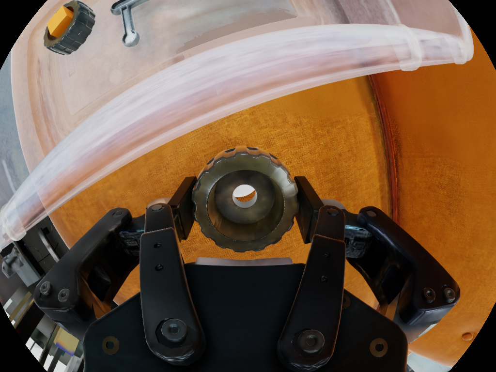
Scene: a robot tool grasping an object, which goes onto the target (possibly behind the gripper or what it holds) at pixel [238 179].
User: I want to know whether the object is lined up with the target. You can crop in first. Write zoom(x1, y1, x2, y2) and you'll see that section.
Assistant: zoom(200, 130, 320, 250)
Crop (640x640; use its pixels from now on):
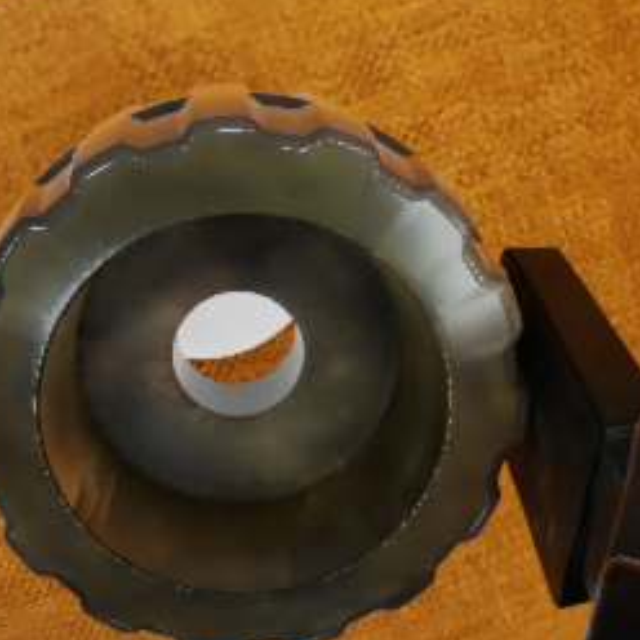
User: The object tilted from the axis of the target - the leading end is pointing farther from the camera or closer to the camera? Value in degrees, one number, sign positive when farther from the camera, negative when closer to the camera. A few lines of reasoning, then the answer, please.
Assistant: Leading end at [235, 325]
30 mm back along its center line: [244, 412]
If it were straight, that would be at [254, 427]
The difference has a component of 15.8 px closer to the camera
At about 9.1 px/mm, that's 15.8 / 9.1 = 1.7 mm
Its back end leans asin(1.7 / 30) = 3° that way, so its leading end points farther from the camera
=> +3
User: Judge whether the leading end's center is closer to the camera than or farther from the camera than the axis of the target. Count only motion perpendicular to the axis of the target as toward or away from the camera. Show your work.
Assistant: Leading end at [235, 325], target at [204, 267]
Gap along the axis ≈ 2.6 mm
Pushed straight on, it lands at [234, 318]
Its miss has a component of 55.6 px farther from the camera
Scale that way ≈ 7.41 px/mm
Offset = 55.6 / 7.41 = 7.5 mm
=> farther
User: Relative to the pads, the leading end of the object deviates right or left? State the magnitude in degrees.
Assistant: 3° left
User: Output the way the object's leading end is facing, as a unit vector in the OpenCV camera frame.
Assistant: [-0.05, -0.26, 0.96]
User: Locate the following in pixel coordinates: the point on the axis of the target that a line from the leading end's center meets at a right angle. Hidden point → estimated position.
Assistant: [205, 273]
